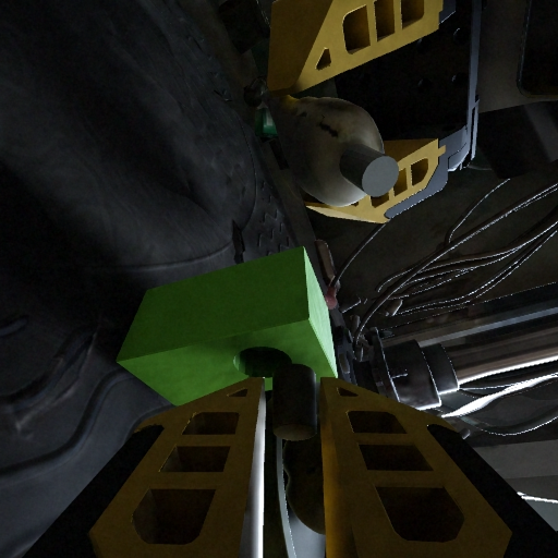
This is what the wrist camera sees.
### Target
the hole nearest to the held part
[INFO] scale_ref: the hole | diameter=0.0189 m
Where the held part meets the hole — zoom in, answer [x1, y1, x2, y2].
[200, 290, 390, 480]
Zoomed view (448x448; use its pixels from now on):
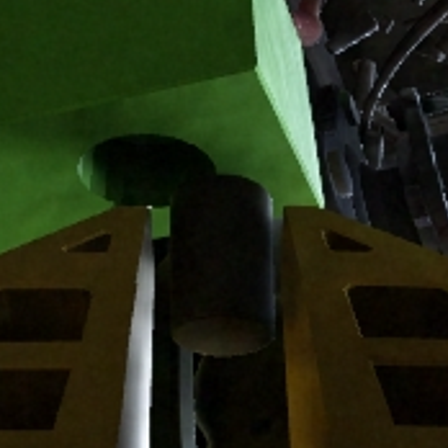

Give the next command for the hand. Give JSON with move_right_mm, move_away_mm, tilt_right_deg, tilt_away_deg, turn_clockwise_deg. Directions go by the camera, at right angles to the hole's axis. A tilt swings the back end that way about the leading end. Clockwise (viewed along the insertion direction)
{"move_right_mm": -10.1, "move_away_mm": -1.5, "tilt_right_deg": 1, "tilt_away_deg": 1, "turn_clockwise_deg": 0}
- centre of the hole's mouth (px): (147, 173)
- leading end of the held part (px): (220, 199)
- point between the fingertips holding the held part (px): (216, 229)
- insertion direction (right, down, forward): [0.01, -0.69, 0.73]
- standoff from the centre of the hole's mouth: 3.1 mm
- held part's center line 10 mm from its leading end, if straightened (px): (222, 271)
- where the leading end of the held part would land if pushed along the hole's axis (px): (219, 179)
